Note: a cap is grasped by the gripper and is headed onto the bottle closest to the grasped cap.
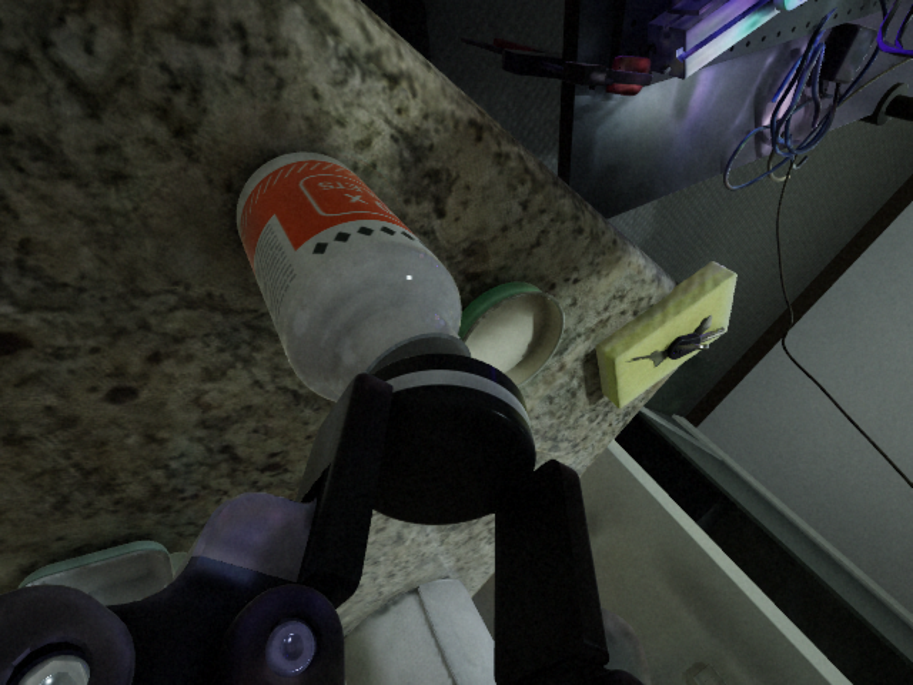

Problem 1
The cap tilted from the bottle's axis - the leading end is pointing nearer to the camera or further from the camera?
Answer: further
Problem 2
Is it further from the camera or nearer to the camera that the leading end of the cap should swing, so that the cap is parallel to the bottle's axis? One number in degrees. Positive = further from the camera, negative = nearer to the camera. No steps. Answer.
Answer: -13
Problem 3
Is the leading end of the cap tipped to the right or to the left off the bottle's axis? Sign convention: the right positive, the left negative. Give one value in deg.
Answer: 23
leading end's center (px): (438, 421)
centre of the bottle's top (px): (416, 386)
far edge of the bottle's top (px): (437, 418)
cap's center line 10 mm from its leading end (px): (438, 456)
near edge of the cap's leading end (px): (405, 356)
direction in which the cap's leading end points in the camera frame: [-0.04, -0.60, 0.80]
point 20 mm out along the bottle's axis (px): (454, 444)
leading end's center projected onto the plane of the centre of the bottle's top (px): (415, 386)
